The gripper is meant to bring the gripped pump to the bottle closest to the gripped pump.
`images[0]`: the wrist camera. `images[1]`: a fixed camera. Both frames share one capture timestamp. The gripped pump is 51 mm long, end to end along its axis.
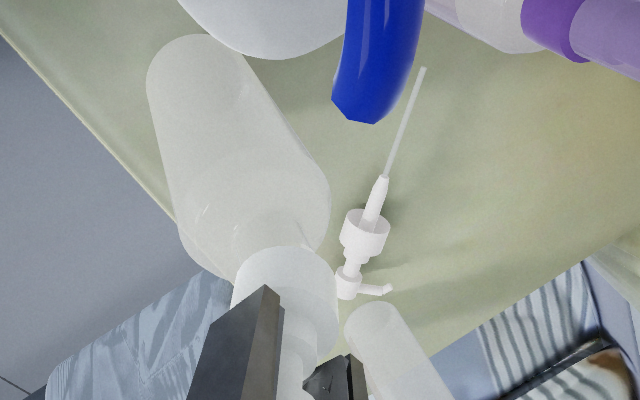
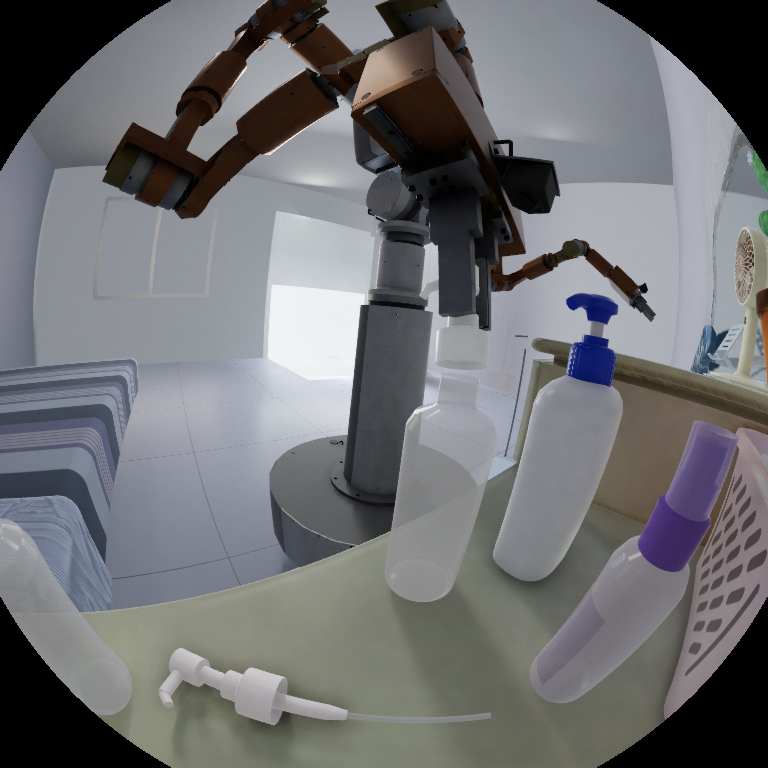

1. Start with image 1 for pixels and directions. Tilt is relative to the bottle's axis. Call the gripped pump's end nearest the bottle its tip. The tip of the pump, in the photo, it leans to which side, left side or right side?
right

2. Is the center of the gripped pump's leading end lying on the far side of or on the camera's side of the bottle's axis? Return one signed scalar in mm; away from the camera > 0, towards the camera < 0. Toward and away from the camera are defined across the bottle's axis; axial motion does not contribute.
-0.2

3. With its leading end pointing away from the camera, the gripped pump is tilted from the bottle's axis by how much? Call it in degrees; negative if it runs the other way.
8

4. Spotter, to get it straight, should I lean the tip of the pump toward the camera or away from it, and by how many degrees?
Toward the camera, 8°
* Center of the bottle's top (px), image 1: [269, 241]
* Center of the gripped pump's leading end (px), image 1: [286, 286]
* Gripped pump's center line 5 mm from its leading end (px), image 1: [284, 299]
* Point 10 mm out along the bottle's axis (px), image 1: [279, 264]
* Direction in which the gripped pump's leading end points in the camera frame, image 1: [0.02, -0.52, 0.86]
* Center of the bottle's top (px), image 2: [456, 404]
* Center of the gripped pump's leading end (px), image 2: [461, 366]
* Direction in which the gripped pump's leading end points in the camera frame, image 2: [-0.06, 0.99, -0.13]
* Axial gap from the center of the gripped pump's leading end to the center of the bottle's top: 18.6 mm
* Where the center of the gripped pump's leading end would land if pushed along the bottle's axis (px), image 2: [455, 404]
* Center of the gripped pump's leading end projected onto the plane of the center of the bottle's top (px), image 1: [266, 242]

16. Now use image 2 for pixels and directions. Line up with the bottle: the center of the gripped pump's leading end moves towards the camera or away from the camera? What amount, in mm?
Towards, 0.6 mm
